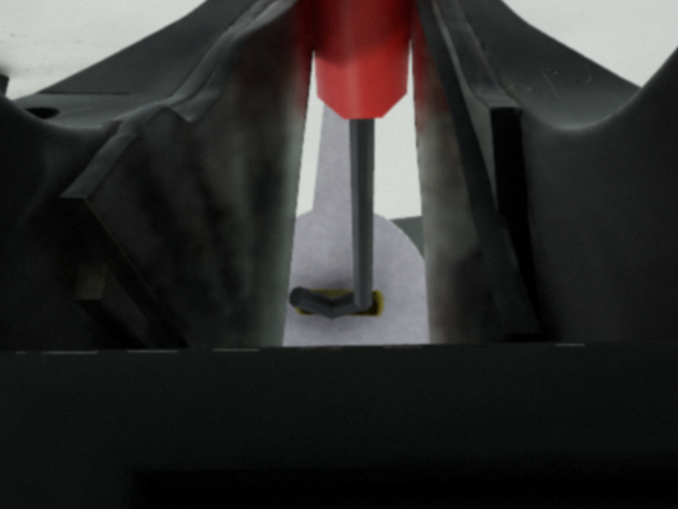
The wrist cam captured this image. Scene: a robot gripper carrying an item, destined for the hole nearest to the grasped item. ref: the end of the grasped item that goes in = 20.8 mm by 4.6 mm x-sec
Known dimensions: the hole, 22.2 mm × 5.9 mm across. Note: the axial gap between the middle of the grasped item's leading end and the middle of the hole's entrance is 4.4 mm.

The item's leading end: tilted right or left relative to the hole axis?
right
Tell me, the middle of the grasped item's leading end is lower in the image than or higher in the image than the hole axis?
lower
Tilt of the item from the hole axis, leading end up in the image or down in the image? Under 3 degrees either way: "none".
down
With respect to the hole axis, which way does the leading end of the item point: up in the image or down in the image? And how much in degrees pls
down, 10.3 degrees
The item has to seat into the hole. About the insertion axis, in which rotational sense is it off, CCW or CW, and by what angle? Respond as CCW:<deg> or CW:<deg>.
CCW:3.3
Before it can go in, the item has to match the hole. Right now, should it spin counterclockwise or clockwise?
clockwise
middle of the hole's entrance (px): (338, 302)
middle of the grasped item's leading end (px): (333, 311)
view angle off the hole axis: 8.6 degrees
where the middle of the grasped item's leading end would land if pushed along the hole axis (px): (333, 314)
